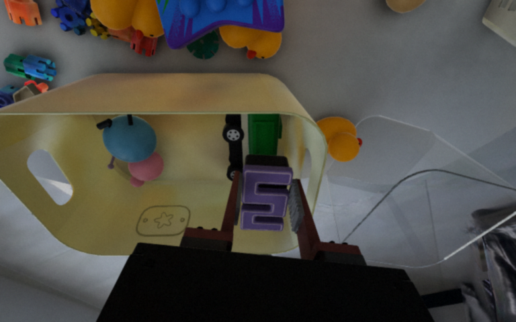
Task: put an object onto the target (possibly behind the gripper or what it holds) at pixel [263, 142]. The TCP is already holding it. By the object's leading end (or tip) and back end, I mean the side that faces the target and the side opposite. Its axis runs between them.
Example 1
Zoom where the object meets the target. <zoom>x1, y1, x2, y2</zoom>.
<zoom>190, 90, 340, 240</zoom>
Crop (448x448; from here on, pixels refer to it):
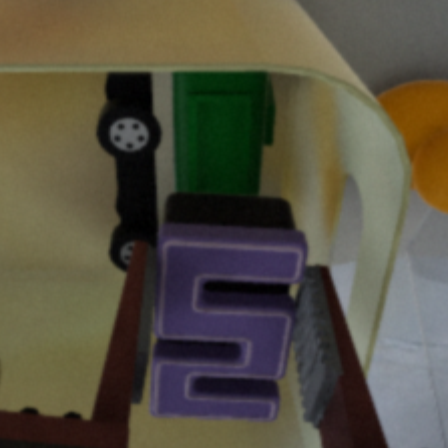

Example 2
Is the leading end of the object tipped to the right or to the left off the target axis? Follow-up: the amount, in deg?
left, 0.6°

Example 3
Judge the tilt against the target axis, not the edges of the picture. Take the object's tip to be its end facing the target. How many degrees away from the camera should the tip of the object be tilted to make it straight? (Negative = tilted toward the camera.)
-7.5°

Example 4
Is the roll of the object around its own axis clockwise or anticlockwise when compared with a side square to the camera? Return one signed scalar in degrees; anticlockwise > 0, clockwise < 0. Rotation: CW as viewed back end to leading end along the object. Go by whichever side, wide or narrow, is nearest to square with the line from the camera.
-7.9

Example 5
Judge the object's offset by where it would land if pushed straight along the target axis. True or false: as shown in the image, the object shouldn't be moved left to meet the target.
True

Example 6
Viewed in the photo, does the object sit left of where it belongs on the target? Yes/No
Yes

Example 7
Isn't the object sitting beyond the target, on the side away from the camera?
Yes

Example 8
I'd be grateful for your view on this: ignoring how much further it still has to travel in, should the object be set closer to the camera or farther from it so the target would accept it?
closer

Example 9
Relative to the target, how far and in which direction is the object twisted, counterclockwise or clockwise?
It's twisted 3.9° clockwise.

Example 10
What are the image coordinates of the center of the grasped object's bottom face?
[219, 276]

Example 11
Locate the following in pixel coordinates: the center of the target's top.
[218, 155]

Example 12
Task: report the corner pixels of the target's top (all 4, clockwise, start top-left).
[187, 93], [253, 93], [246, 209], [187, 209]

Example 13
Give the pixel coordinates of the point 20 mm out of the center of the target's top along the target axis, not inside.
[220, 192]

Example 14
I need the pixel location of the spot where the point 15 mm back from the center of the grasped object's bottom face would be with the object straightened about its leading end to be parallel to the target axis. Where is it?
[221, 310]

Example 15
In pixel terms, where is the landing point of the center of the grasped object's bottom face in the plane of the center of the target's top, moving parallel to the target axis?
[216, 224]

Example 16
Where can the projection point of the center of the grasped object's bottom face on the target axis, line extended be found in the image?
[221, 205]
